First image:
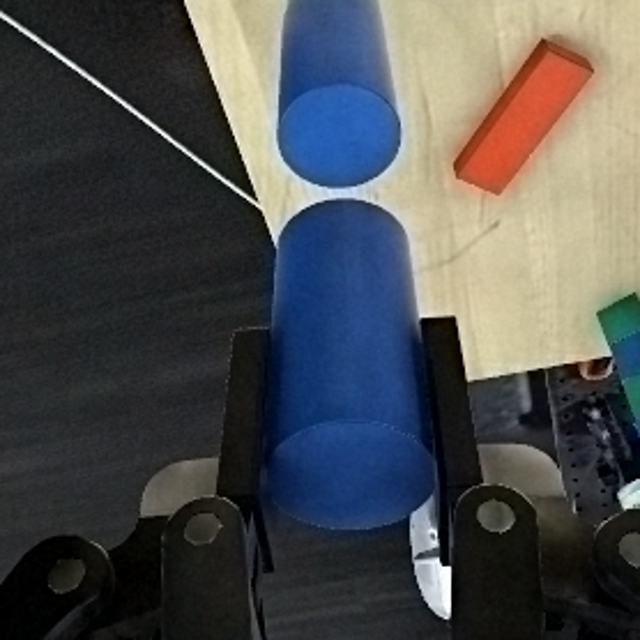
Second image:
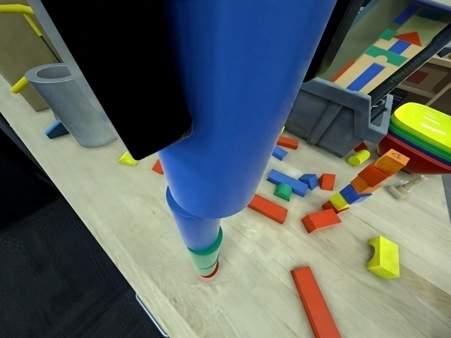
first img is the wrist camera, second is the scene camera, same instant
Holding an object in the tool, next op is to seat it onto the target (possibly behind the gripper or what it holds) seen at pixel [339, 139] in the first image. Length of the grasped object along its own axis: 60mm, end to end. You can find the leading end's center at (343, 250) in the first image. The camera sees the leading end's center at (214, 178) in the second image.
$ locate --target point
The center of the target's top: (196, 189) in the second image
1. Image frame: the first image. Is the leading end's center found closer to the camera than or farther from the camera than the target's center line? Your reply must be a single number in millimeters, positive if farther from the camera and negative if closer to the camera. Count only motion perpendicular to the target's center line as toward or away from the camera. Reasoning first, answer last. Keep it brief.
The first image: leading end at (343, 250), target at (339, 139)
The second image: leading end at (214, 178), target at (196, 189)
Let g be the gap along the axis, d the offset away from the first image's camera, and s the offset to the right in the first image
s ≈ -0.7 mm
In the first image it looks 24.6 mm out along the axis: 0.55 g + 0.84 d = 24.6
In the second image it looks 3.3 mm out along the axis: 0.53 g - 0.72 d + 0.44 s = 3.3
Solving: g = 24.7 mm, d = 13.1 mm
Answer: +13.1

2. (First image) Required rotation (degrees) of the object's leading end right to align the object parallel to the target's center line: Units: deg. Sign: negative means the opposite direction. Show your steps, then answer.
Leading end at (343, 250)
50 mm back along its center line: (349, 433)
If it were straight, that would be at (354, 436)
The difference has a component of 4.4 px left
At about 5.72 px/mm, that's 4.4 / 5.72 = 0.8 mm
Its back end leans asin(0.8 / 50) = 1° that way, so its leading end points right
Answer: -1

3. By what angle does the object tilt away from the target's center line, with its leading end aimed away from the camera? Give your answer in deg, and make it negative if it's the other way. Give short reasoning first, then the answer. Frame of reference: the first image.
If it were straight, the object would be seen about 41° from end-on
It's seen about 40° from end-on
Its back end leans 41 - 40 = 1° closer to the camera, so its leading end points farther from the camera
Answer: +1
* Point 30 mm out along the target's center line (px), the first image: (344, 218)
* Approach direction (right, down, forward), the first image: [-0.02, -0.61, 0.79]
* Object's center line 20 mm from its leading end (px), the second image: (215, 130)
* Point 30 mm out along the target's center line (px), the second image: (193, 144)
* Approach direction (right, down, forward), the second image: [-0.10, 0.63, 0.77]
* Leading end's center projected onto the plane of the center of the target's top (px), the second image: (211, 209)
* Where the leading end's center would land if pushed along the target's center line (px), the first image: (339, 184)

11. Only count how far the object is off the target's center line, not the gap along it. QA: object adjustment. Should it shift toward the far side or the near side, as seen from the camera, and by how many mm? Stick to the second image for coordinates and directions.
Far side, 11.1 mm

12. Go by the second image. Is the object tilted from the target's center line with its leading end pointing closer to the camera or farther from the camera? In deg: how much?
0°
